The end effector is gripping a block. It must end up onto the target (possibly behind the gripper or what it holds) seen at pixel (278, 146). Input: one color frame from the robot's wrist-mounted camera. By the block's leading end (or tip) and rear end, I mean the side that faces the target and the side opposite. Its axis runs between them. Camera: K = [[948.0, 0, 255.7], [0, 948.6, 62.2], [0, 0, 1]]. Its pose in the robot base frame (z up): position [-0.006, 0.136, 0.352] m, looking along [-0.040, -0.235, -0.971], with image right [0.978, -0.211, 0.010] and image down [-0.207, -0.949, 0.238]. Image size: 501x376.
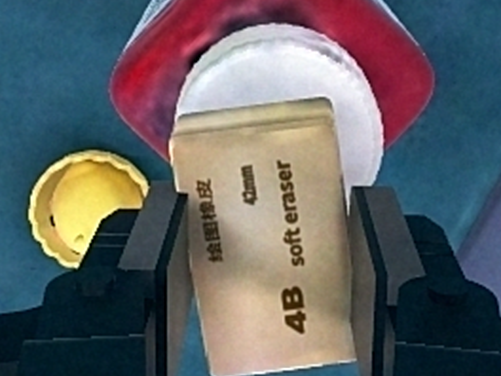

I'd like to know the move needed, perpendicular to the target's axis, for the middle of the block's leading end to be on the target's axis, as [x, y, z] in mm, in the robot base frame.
[3.7, 9.0, 0.0]
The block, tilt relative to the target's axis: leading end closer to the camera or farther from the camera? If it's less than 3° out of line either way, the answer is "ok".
ok
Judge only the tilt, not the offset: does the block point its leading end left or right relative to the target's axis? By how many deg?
2° right
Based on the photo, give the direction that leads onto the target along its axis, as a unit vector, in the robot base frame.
[0.00, 0.00, -1.00]
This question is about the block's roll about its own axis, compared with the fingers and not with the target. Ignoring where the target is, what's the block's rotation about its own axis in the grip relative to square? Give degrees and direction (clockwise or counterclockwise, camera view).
9° counterclockwise
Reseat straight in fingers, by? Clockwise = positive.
+9°
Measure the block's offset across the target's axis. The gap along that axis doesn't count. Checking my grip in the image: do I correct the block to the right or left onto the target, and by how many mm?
Right, 2.5 mm
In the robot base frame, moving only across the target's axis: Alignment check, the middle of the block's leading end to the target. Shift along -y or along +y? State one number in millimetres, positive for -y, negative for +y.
-9.0
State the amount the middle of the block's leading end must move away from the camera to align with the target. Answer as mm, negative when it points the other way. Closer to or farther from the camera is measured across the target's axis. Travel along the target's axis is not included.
-9.4
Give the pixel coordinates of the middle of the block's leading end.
x=270, y=222
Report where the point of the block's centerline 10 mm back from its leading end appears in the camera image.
x=270, y=247
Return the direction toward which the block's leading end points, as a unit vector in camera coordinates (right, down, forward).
[0.02, -0.24, 0.97]
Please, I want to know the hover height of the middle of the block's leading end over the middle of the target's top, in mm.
12.8
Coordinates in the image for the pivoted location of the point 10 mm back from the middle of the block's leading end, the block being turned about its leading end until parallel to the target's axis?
x=272, y=247
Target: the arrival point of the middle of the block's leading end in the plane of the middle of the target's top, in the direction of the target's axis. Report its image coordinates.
x=268, y=195
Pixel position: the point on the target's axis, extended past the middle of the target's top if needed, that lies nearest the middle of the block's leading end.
x=280, y=170
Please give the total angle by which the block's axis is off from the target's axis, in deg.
2
